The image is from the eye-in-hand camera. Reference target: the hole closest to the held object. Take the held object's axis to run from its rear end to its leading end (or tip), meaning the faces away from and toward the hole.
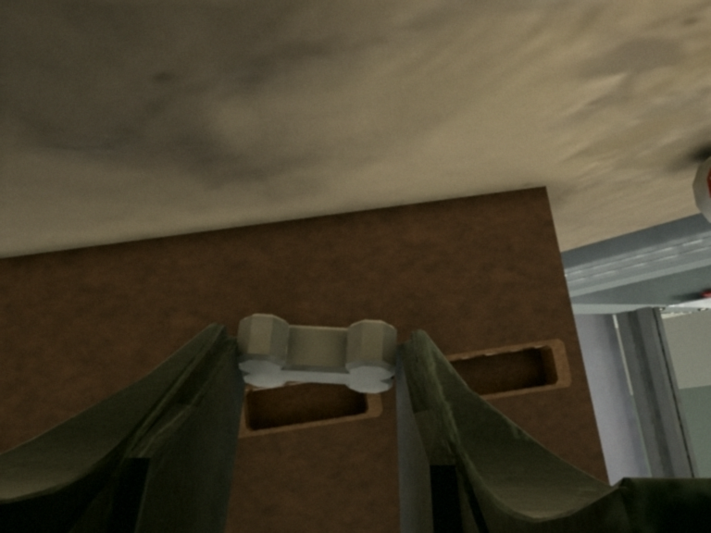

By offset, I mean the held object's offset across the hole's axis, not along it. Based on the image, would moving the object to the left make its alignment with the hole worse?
No

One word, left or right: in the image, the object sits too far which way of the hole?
right

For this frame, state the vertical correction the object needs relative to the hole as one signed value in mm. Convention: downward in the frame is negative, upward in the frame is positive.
-6.5 mm

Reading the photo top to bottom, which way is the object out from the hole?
Toward the top

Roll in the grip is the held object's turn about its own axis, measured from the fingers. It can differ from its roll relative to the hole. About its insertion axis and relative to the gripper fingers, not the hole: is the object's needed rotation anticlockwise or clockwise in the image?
anticlockwise

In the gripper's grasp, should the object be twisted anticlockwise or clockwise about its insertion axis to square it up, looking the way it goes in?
Anticlockwise

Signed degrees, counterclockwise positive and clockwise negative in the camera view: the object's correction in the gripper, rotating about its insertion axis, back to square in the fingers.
2°

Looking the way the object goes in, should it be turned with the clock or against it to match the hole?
Against it

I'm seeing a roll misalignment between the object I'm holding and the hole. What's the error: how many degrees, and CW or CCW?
12° CW

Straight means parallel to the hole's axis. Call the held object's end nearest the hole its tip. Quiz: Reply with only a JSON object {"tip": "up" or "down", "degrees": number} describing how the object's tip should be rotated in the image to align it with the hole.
{"tip": "up", "degrees": 18}

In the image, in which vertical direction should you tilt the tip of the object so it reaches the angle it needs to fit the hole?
Up

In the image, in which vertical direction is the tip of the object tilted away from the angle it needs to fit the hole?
Down
